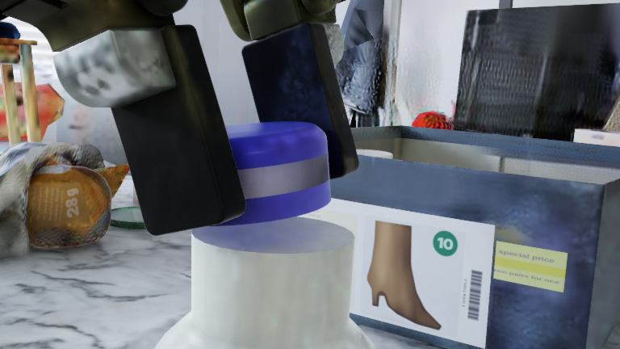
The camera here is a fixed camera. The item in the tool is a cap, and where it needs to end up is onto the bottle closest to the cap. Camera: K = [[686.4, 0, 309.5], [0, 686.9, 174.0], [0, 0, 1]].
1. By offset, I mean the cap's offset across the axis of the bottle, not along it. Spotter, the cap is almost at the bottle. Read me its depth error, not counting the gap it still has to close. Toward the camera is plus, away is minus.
-4 mm

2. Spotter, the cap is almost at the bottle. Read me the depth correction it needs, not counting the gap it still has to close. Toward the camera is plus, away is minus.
+4 mm

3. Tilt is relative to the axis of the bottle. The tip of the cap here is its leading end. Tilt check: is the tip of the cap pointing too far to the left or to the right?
right

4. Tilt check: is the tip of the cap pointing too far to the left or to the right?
right

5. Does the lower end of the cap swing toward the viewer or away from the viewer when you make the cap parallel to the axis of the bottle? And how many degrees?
0°

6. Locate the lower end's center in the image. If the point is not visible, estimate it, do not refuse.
(245, 207)

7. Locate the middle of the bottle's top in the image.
(274, 231)

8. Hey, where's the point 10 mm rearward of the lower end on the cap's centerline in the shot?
(241, 163)

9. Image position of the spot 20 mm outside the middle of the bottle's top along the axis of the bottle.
(278, 142)

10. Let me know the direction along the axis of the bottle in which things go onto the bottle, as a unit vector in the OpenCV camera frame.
[-0.05, 0.99, 0.15]

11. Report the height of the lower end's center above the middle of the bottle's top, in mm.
4

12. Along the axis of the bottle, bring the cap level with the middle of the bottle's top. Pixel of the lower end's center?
(244, 226)

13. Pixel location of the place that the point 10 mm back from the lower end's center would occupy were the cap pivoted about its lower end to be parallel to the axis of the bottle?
(247, 163)

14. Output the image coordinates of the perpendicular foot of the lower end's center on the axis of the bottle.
(275, 212)
